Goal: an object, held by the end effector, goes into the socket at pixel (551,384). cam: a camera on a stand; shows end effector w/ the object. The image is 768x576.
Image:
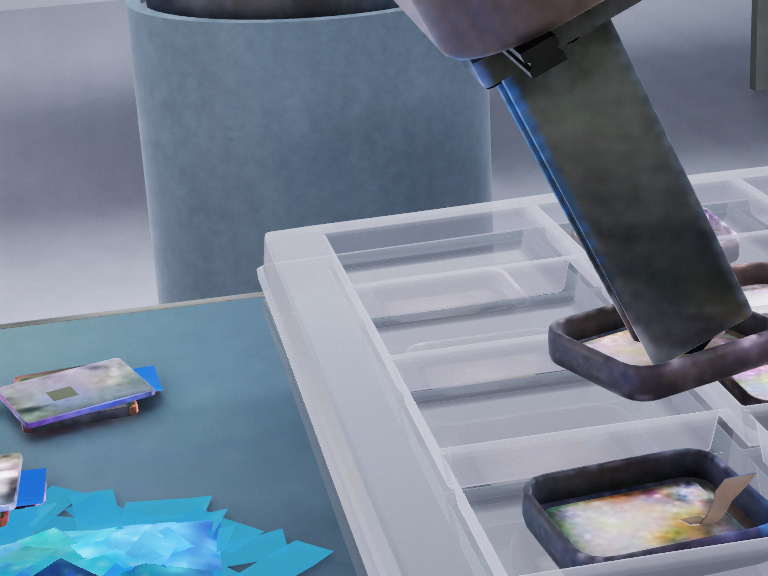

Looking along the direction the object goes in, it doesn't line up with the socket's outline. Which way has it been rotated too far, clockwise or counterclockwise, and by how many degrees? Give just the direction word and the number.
counterclockwise 19
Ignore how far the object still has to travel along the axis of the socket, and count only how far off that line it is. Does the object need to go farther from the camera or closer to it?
Closer to the camera, by 8.8 mm.
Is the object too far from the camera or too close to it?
Too far from the camera, by 8.8 mm.
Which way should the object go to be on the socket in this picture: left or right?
left
